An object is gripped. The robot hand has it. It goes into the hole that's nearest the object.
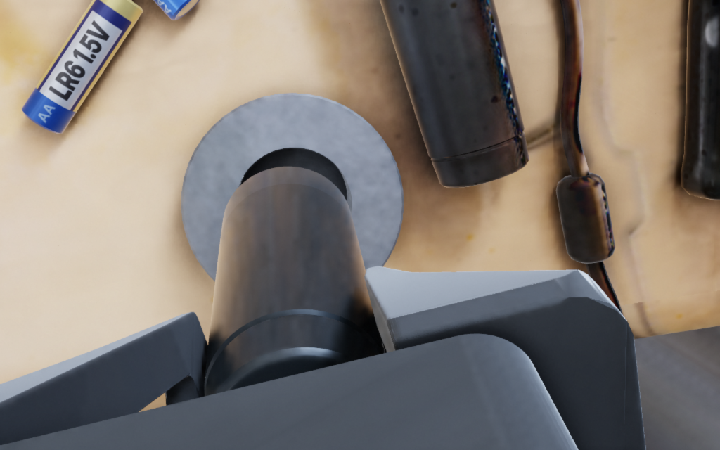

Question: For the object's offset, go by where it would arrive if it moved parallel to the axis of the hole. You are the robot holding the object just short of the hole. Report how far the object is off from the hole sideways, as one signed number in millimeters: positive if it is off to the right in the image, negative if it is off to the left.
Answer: -2.3 mm

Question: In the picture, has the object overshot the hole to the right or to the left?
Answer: It has overshot to the left.

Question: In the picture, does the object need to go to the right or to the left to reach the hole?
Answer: It needs to go to the right.

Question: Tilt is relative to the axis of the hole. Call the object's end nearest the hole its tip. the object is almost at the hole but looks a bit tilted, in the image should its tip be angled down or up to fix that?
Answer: its tip should be angled down.
